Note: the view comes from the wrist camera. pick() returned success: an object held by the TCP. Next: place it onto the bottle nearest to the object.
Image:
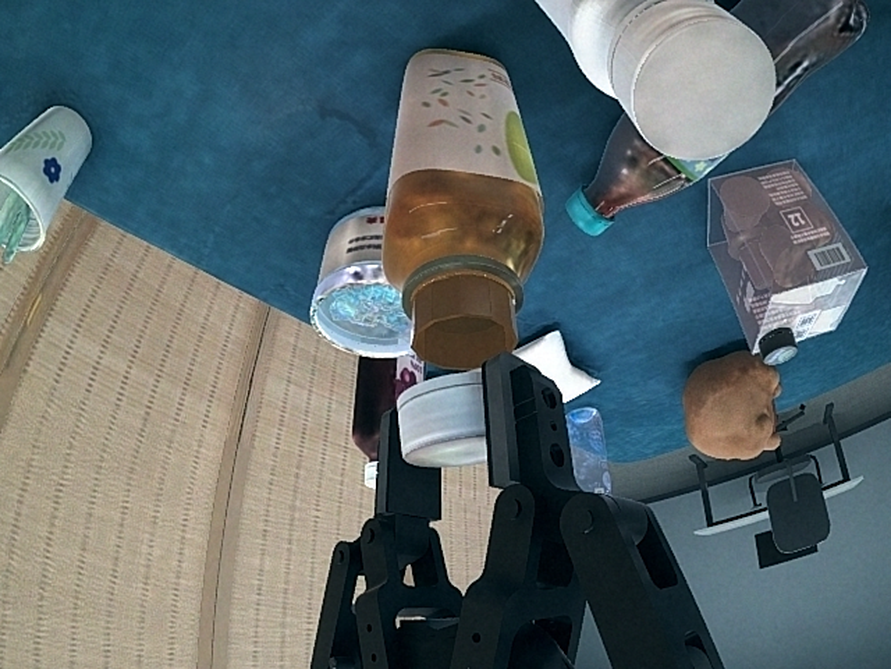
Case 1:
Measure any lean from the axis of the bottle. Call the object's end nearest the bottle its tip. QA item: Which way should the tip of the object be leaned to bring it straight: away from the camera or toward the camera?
The tip should be leaned 4.9° away from the camera.
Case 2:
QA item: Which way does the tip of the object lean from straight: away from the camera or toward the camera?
The tip leans 4.9° toward the camera.
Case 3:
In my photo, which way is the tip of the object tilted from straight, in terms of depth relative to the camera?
Toward the camera
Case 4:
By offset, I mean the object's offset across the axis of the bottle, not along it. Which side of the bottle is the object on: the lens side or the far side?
the far side
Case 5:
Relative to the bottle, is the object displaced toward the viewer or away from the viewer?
Away from the viewer
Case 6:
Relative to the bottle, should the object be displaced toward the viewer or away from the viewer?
Toward the viewer
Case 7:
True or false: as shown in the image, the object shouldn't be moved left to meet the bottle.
True
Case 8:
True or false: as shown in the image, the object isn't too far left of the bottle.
False
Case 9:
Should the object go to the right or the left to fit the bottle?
It should go to the right.
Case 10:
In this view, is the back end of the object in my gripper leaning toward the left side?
No
